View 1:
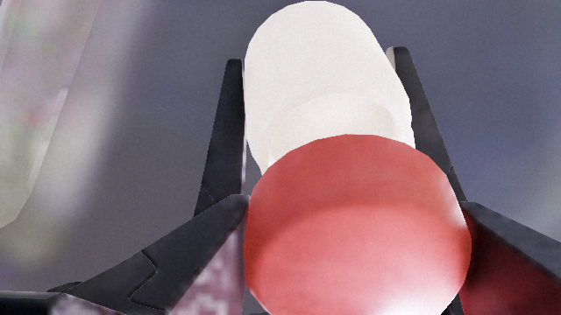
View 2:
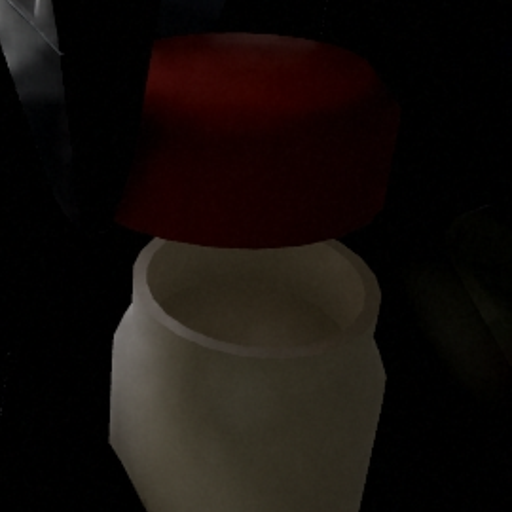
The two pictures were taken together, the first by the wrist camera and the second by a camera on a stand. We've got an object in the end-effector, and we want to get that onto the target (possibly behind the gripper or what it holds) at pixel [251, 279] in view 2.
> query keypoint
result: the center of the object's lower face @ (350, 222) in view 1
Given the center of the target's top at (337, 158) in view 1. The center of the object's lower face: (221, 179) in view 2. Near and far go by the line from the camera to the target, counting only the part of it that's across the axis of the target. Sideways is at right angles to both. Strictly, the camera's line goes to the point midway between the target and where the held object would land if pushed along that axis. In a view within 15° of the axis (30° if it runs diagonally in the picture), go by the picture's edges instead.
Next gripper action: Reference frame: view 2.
Swing the object's back end 7 degrees to the near side, pivoting on its leading end. Shift the object 0.0054 m right and 0.0051 m to the near side. Then slide it straight on.
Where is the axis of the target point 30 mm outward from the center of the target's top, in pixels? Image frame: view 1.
(361, 243)
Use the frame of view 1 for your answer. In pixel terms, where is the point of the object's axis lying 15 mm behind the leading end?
(356, 277)
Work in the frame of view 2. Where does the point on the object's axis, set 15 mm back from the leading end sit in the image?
(231, 79)
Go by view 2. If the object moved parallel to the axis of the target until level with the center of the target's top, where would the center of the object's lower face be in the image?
(215, 255)
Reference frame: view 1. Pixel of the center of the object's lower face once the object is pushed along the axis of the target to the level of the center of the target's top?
(340, 186)
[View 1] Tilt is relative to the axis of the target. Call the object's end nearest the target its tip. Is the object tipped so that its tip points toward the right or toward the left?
Its tip points toward the right.
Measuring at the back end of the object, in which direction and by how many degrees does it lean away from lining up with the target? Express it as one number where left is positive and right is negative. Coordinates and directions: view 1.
+6°
